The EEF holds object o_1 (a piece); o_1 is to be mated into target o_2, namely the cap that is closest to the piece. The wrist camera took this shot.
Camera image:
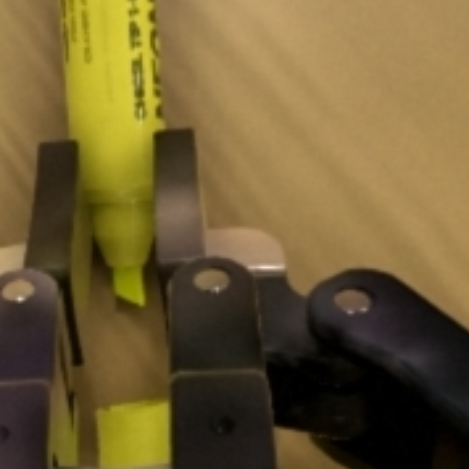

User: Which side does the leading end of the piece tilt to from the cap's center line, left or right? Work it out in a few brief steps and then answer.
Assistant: Leading end at (135, 304)
50 mm back along its center line: (114, 28)
If it were straight, that would be at (91, 40)
The difference has a component of 23.3 px right
At about 5.54 px/mm, that's 23.3 / 5.54 = 4.2 mm
Its rear end leans asin(4.2 / 50) = 5° that way, so its leading end points left
=> left
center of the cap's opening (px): (137, 405)
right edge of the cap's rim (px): (174, 400)
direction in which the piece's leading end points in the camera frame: [0.09, 0.99, 0.11]
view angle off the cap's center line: 86°
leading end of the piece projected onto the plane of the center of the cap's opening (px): (150, 401)
